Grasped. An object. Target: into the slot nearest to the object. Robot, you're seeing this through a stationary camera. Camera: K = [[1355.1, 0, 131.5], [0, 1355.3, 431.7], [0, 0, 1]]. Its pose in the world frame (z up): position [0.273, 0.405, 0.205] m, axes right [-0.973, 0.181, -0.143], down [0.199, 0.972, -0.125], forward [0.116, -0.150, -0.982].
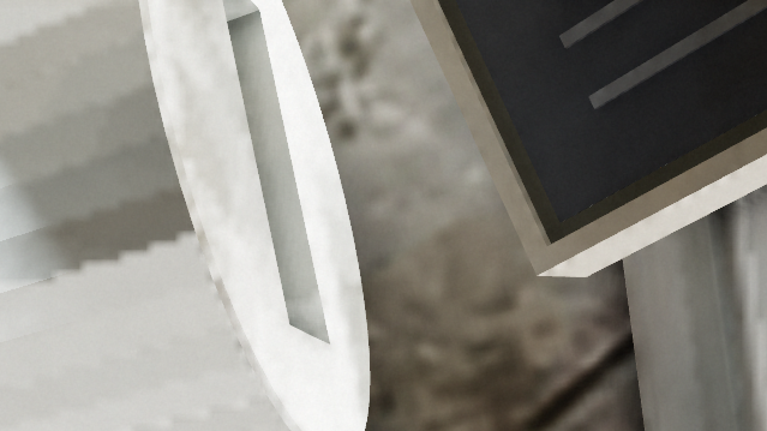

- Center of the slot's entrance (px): (273, 156)
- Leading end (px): (486, 112)
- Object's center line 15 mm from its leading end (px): (611, 34)
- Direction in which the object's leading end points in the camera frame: [-0.70, 0.39, 0.60]
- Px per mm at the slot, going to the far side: 2.0
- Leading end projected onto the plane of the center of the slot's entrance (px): (280, 177)
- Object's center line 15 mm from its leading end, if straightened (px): (628, 68)
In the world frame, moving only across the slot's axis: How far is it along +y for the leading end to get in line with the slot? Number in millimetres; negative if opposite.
-2.2
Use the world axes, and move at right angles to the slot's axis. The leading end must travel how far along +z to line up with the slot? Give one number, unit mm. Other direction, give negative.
1.3
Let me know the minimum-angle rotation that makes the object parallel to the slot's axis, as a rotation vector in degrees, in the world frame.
[-3, -18, -9]
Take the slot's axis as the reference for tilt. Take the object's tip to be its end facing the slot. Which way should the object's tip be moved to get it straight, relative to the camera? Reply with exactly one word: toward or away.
toward
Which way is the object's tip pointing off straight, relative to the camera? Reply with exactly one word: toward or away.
away
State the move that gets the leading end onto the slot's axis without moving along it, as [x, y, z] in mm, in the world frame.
[0.3, -2.2, 1.3]
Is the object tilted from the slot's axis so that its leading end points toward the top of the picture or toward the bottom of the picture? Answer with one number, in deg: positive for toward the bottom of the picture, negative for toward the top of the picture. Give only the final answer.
14.8
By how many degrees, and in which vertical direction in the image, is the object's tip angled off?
14.8° down
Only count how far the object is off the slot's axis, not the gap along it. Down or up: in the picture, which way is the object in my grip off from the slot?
down
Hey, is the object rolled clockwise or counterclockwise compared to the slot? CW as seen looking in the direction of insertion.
Counterclockwise
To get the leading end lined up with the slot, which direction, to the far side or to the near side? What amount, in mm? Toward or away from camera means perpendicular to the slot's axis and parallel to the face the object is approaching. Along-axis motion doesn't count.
0.5 mm to the near side
